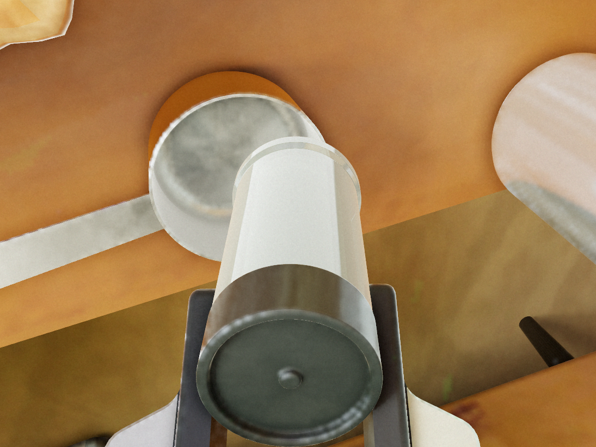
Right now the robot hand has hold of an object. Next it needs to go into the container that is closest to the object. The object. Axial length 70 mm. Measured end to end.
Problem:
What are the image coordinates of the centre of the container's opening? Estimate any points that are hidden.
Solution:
x=243, y=184
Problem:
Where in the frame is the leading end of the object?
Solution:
x=297, y=195
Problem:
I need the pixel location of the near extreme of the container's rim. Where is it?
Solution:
x=205, y=104
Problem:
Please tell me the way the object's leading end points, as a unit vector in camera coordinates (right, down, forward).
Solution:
[-0.03, -0.54, 0.84]
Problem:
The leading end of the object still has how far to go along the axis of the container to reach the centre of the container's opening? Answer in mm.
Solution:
25.5 mm
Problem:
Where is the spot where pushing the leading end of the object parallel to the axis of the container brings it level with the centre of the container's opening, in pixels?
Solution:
x=277, y=158
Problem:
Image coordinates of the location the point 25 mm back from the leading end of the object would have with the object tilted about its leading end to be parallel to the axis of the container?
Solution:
x=322, y=241
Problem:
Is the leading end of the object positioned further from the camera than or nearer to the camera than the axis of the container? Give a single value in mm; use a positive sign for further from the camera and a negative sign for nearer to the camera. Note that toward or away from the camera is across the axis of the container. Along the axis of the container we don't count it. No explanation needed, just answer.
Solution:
-3.3
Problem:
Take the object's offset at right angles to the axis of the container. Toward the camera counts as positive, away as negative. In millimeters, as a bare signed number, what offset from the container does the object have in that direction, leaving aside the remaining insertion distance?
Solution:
3.3
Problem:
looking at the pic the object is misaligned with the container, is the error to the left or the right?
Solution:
to the right
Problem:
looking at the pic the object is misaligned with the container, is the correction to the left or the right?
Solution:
to the left
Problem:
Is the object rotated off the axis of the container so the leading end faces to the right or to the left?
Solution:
Right
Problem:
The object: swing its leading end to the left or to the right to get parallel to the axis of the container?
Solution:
Left
